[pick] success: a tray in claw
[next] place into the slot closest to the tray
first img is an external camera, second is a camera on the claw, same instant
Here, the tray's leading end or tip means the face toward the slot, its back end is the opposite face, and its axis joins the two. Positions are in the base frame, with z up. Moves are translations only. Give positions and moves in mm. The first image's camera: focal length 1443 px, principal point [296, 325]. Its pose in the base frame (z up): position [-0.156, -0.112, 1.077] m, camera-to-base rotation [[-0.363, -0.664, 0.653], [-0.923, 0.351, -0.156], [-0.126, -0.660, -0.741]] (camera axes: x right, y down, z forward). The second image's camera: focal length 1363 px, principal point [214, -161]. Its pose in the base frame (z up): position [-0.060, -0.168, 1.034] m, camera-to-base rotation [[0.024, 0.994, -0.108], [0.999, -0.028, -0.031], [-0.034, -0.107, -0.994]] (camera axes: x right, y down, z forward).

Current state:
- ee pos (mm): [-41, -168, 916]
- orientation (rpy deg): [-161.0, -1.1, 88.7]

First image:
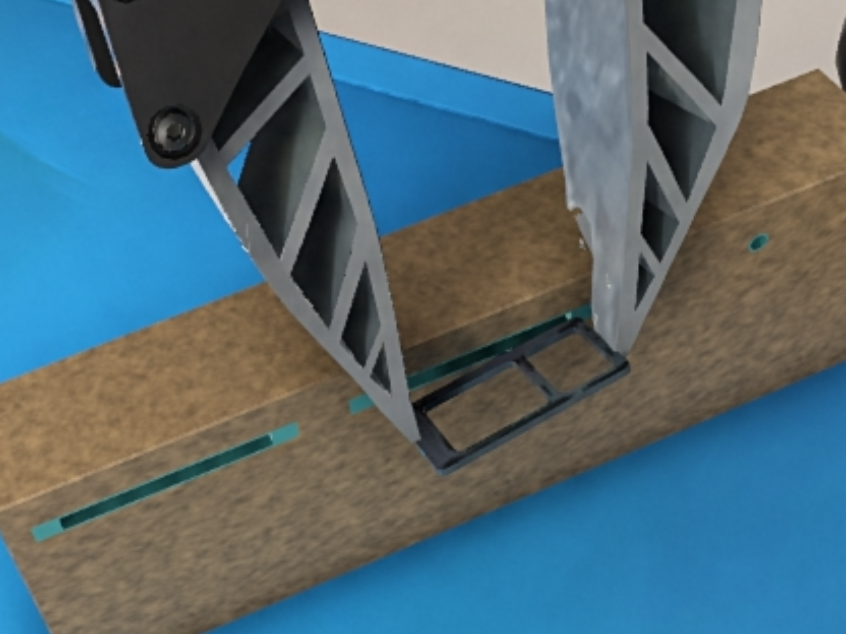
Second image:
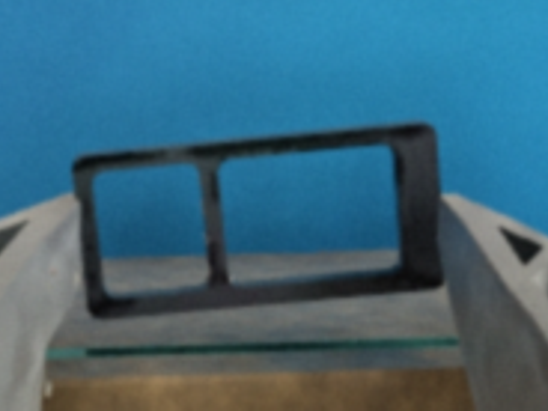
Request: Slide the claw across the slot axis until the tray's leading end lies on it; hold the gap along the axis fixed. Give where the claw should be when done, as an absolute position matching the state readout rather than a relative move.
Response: [-41, -168, 913]

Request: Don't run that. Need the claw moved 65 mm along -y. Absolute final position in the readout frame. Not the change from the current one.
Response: [-41, -233, 916]
